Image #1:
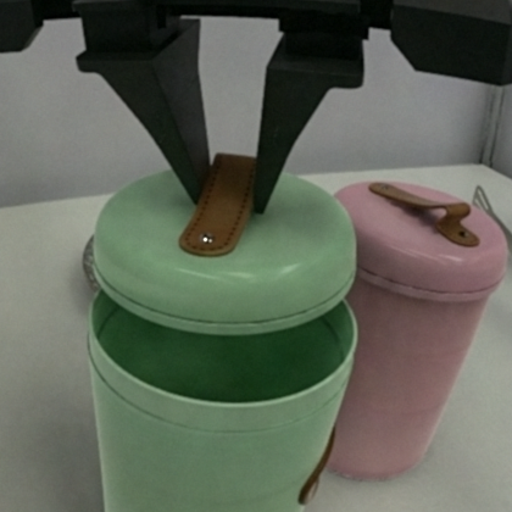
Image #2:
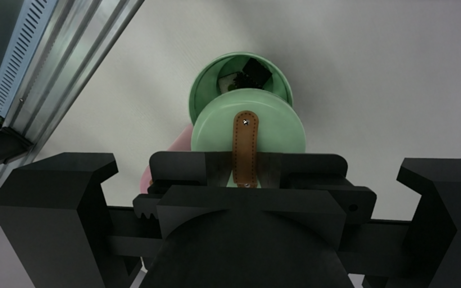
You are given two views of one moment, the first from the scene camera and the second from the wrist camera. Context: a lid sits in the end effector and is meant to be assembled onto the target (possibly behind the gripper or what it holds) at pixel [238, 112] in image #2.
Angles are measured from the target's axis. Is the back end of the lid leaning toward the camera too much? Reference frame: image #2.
Yes
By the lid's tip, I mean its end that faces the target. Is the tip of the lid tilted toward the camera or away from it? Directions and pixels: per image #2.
away
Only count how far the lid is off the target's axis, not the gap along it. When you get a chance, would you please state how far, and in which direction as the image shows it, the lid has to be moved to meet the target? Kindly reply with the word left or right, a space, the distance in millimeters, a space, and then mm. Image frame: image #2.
left 11 mm
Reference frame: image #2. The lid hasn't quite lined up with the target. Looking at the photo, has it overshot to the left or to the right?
It has overshot to the right.
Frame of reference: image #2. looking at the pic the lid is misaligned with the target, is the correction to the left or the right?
to the left
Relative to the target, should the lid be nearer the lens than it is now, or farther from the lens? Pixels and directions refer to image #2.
Nearer
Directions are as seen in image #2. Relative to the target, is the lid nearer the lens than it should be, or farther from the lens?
Farther
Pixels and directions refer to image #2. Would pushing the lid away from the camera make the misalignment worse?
Yes
